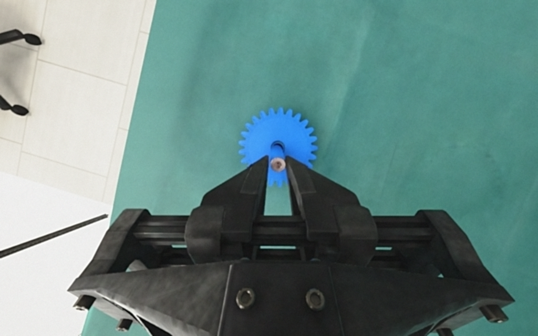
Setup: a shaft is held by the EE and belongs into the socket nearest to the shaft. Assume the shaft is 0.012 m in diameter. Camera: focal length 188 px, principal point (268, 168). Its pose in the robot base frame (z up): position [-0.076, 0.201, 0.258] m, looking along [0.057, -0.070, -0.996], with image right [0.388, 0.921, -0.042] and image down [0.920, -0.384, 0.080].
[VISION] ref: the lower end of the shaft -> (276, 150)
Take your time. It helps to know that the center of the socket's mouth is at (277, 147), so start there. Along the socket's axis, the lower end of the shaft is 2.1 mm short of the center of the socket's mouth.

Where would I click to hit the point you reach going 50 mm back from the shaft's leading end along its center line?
(278, 164)
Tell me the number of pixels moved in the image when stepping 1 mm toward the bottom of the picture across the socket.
1.0
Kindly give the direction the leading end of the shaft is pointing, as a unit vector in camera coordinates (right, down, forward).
[0.01, -0.30, 0.95]
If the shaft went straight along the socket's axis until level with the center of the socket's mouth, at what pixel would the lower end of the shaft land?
(276, 150)
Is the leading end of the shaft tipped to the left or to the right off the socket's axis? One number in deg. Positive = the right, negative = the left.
-1.7
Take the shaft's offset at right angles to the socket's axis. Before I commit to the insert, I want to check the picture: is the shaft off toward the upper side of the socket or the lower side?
It's off toward the lower side in the picture.
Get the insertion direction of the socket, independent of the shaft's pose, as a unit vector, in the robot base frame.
[0.00, 0.00, -1.00]
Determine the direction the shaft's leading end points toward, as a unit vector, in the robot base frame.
[-0.22, 0.06, -0.97]
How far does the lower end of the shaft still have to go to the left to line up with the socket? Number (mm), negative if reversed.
-1.4
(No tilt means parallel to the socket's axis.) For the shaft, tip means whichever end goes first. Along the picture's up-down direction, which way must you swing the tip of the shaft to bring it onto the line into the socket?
Downward
